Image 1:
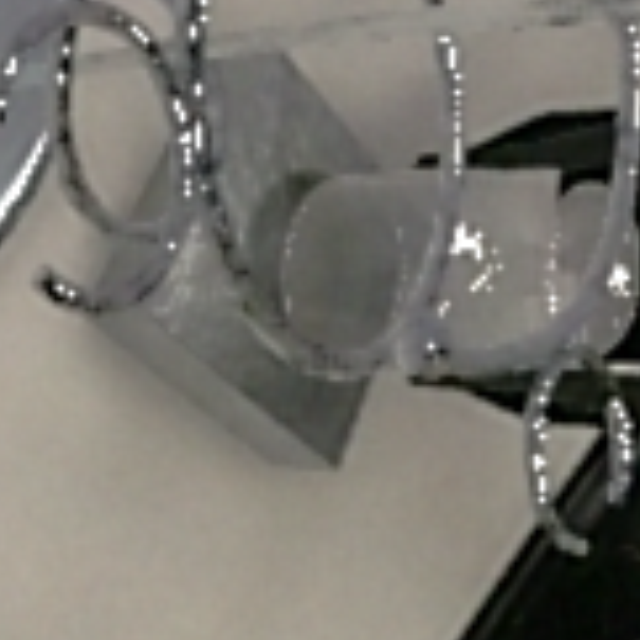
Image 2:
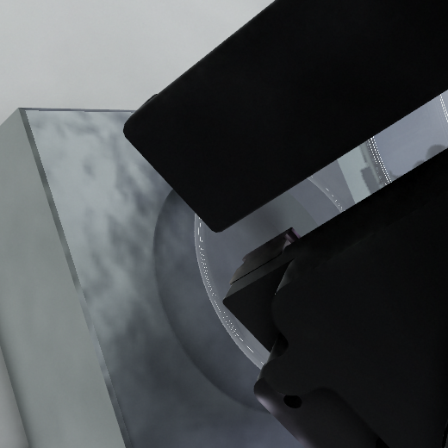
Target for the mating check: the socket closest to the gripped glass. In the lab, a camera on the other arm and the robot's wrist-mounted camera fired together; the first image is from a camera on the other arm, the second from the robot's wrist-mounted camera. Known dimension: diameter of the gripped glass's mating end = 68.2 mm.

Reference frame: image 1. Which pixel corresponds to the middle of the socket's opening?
(307, 268)

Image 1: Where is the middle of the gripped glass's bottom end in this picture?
(345, 270)

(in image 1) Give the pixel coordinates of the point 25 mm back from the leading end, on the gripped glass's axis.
(395, 269)

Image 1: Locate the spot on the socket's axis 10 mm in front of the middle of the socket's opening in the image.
(326, 268)

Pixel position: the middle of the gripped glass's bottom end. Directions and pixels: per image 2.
(296, 267)

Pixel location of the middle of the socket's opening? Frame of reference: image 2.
(262, 281)

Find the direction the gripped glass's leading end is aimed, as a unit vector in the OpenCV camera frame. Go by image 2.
[-0.72, 0.44, 0.54]

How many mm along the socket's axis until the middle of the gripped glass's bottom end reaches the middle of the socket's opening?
16 mm

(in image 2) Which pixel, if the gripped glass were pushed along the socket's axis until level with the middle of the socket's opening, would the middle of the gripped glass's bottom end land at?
(255, 288)

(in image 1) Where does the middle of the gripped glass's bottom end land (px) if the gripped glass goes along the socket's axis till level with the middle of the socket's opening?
(313, 270)

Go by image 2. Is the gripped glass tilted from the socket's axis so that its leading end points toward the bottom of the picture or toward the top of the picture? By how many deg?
0°

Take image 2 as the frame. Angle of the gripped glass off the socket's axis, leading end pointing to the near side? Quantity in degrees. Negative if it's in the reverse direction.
1

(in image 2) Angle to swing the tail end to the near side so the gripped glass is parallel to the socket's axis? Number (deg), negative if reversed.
1

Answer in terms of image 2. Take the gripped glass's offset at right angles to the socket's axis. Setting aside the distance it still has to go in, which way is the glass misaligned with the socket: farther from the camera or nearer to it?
Nearer

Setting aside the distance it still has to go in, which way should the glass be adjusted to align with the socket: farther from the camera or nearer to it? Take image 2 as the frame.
Farther
